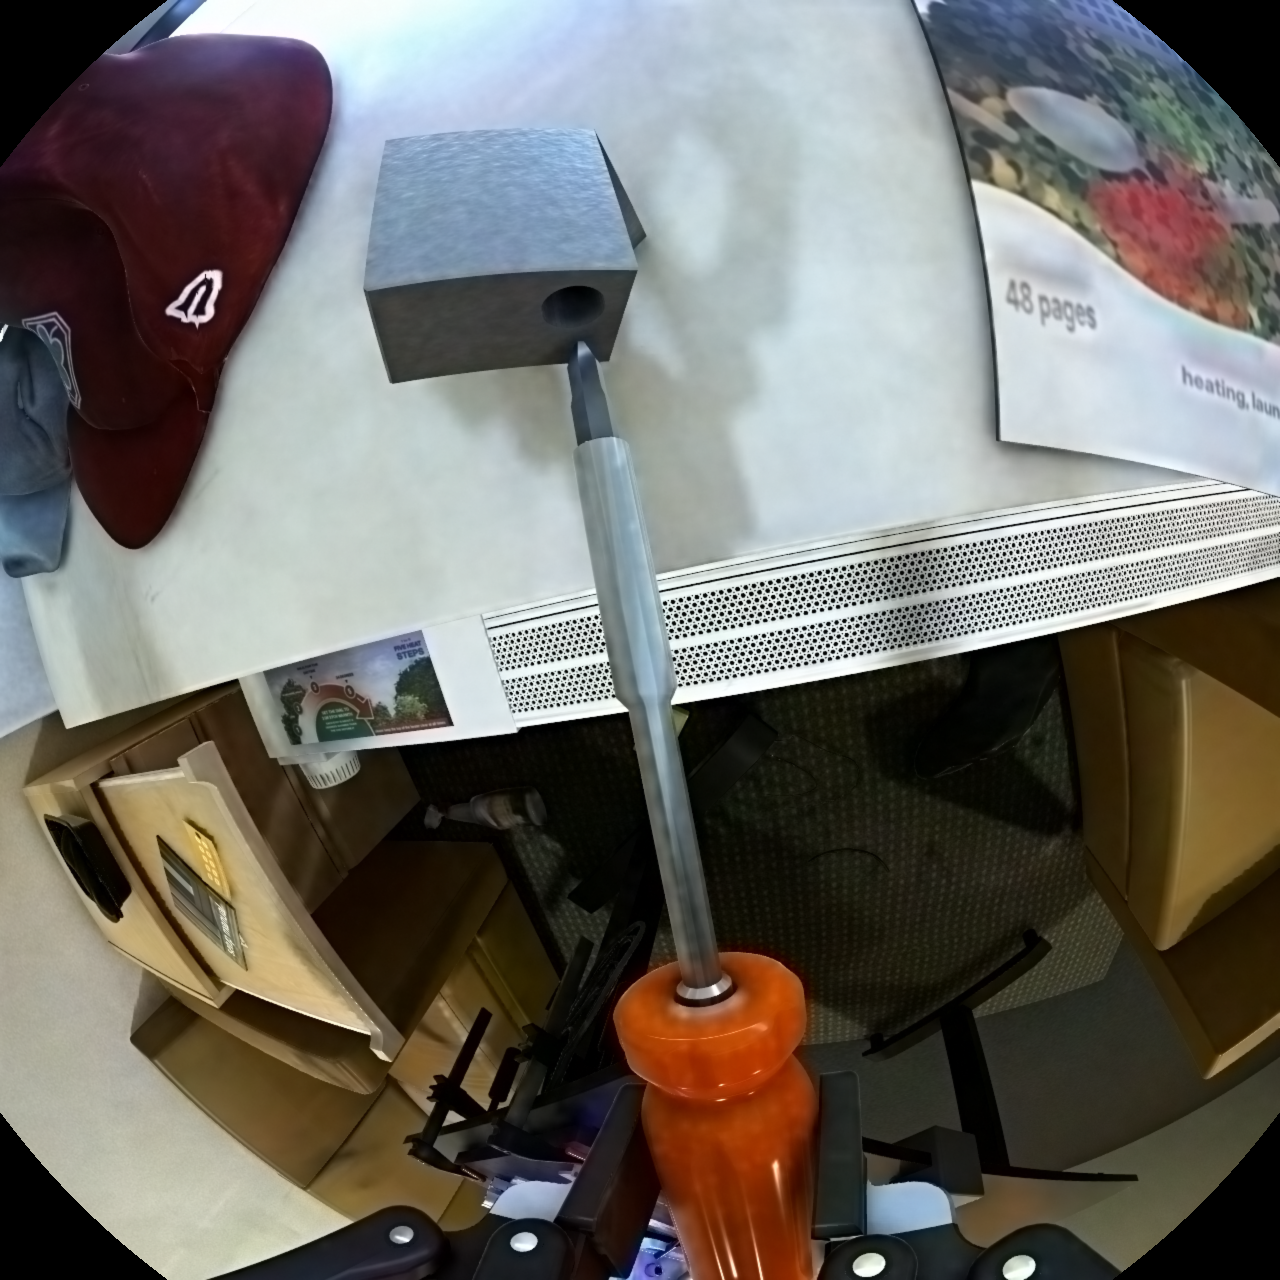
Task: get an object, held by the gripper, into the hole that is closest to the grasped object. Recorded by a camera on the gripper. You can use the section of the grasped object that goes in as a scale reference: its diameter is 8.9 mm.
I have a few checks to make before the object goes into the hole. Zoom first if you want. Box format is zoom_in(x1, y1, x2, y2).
zoom_in(490, 240, 740, 490)
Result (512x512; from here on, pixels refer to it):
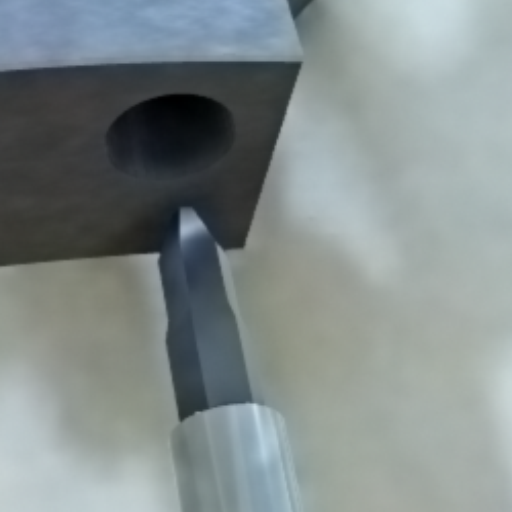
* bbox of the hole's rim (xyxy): [103, 93, 236, 179]
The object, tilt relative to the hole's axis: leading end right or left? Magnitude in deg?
right, 0.3°
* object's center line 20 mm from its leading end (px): (222, 414)
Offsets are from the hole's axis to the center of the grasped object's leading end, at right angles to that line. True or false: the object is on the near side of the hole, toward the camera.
False
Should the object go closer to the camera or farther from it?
Closer
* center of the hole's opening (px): (170, 138)
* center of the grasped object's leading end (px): (184, 213)
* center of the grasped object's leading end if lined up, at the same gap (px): (173, 150)
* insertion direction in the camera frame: [-0.19, -0.97, 0.11]
